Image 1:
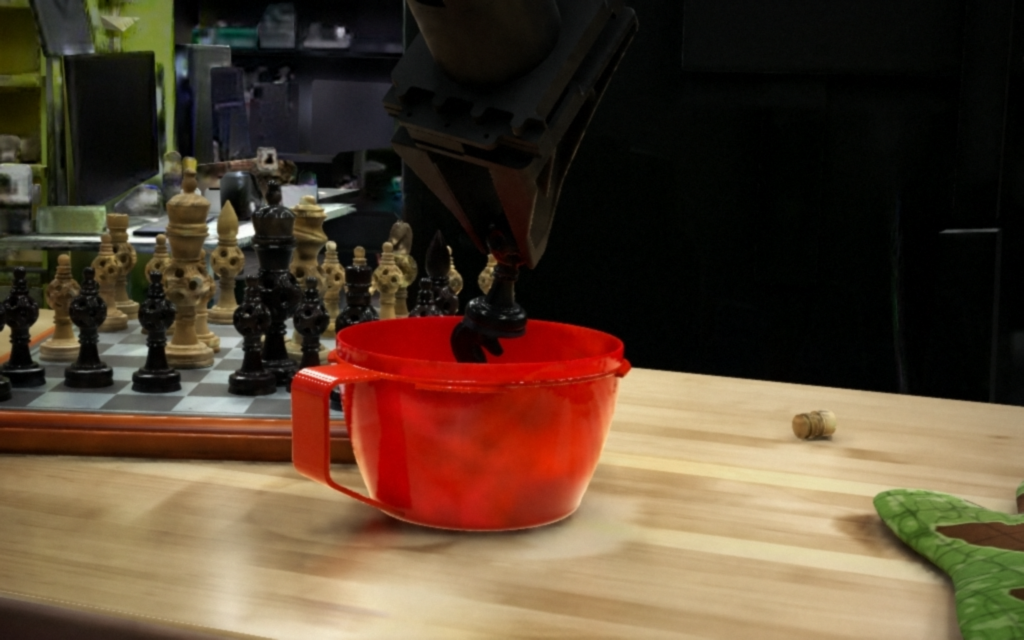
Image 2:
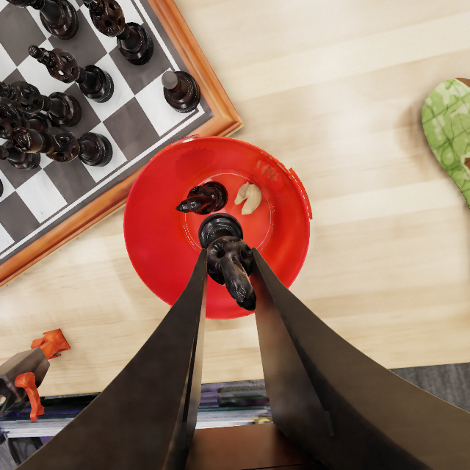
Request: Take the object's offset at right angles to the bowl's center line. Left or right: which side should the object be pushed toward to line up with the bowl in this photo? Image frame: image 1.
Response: left

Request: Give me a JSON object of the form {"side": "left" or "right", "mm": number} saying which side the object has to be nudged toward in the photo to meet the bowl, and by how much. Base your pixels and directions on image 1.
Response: {"side": "left", "mm": 6.4}

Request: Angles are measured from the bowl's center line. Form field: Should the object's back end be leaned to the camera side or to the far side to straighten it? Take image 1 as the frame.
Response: The back end should be leaned 11° to the far side.

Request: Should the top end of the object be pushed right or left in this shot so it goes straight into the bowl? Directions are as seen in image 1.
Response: Left.
